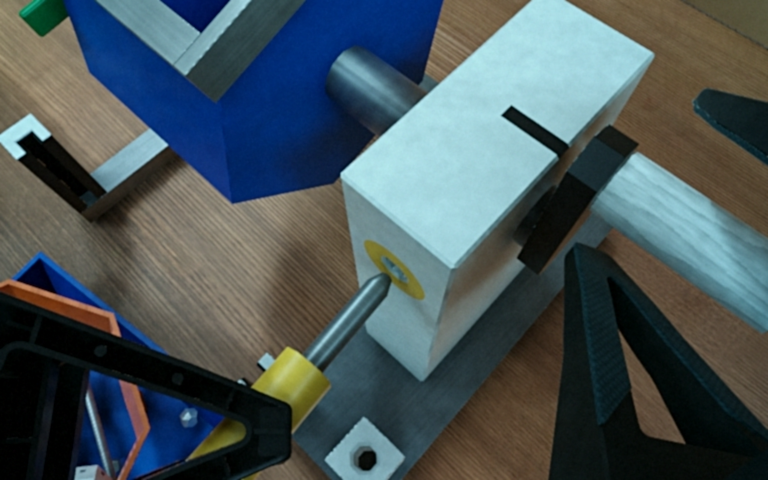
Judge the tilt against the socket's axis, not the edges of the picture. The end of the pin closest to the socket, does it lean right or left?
It leans left.

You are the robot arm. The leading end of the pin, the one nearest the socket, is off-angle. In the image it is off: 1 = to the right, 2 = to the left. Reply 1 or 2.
2

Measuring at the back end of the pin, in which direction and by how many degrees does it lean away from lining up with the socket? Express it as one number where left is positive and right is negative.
-3°

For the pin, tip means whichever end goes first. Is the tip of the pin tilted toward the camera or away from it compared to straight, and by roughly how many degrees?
Away from the camera, 5°

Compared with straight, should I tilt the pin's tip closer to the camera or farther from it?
Closer to the camera.
